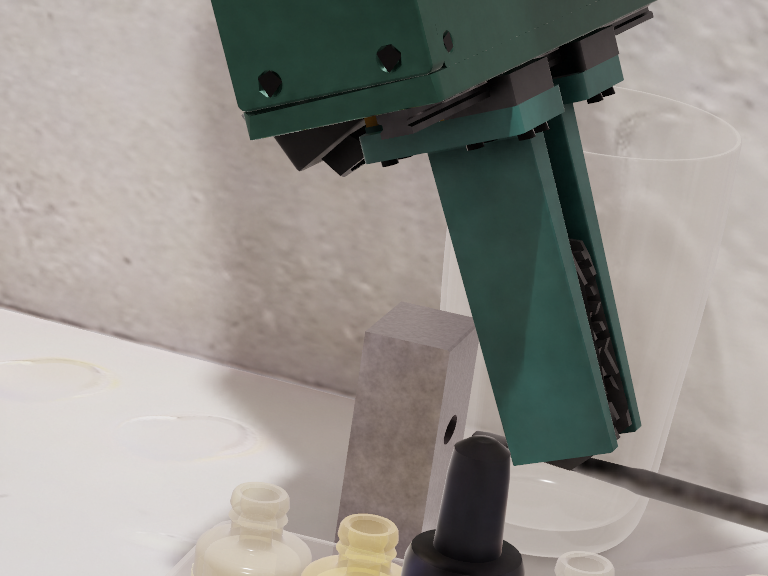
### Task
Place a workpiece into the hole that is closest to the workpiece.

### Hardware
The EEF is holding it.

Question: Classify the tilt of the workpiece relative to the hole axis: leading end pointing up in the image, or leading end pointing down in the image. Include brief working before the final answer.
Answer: Leading end at (474, 433)
50 mm back along its center line: (680, 493)
If it were straight, that would be at (687, 483)
The difference has a component of 11.0 px down in the image
At about 4.48 px/mm, that's 11.0 / 4.48 = 2.5 mm
Its back end leans asin(2.5 / 50) = 3° that way, so its leading end points up in the image
Final answer: up
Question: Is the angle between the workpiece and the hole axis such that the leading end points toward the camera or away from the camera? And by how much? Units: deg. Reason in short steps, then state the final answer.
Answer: Leading end at (474, 433)
50 mm back along its center line: (680, 493)
If it were straight, that would be at (687, 483)
The difference has a component of 2.9 px toward the camera
At about 0.55 px/mm, that's 2.9 / 0.55 = 5.3 mm
Its back end leans asin(5.3 / 50) = 6° that way, so its leading end points away from the camera
Final answer: 6° away
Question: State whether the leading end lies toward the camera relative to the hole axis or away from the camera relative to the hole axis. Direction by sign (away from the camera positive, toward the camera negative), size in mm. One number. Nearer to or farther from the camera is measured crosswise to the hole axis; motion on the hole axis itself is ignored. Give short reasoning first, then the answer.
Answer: Leading end at (474, 433), hole at (450, 429)
Gap along the axis ≈ 6.8 mm
Pushed straight in, it lands at (446, 426)
Its miss has a component of 4.3 px toward the camera
Scale that way ≈ 0.91 px/mm
Offset = 4.3 / 0.91 = 4.7 mm
Final answer: -4.7
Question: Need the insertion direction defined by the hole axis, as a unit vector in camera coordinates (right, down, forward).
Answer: [-0.95, -0.21, 0.24]
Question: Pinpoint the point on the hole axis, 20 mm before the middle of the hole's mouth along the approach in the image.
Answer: (533, 449)
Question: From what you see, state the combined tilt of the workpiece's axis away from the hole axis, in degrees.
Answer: 7
